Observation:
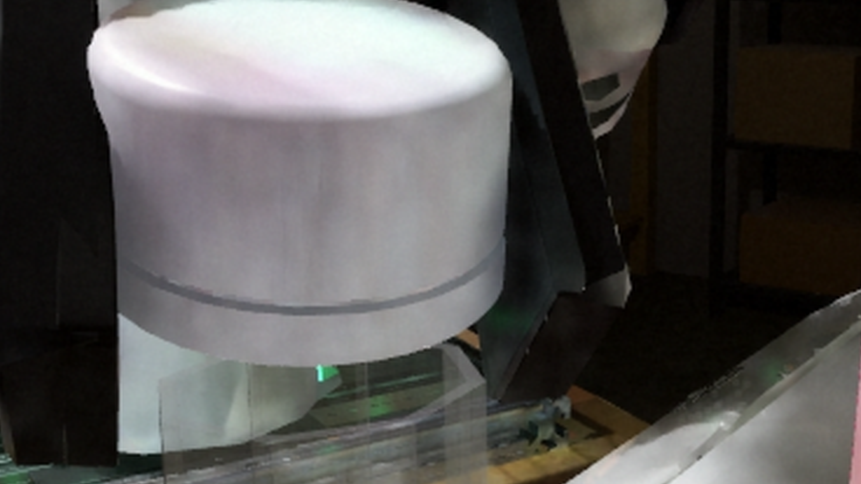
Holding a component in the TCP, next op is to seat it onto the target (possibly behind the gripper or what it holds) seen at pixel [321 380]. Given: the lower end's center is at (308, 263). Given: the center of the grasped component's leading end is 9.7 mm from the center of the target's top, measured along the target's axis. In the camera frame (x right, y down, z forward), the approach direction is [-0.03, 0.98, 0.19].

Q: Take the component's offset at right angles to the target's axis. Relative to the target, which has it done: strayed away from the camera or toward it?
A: away
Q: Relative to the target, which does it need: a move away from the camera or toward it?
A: toward
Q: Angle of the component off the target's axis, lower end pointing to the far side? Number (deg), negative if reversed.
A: 15
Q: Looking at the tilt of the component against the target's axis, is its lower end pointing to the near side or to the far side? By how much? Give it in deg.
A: far side, 15 degrees
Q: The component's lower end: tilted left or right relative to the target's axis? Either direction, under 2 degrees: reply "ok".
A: left
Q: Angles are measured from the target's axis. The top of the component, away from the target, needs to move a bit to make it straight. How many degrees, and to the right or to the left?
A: 3° to the left
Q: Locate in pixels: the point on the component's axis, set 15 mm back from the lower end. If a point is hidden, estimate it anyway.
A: (311, 94)
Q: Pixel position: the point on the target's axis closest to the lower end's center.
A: (317, 267)
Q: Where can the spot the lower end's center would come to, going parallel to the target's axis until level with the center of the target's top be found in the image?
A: (313, 375)
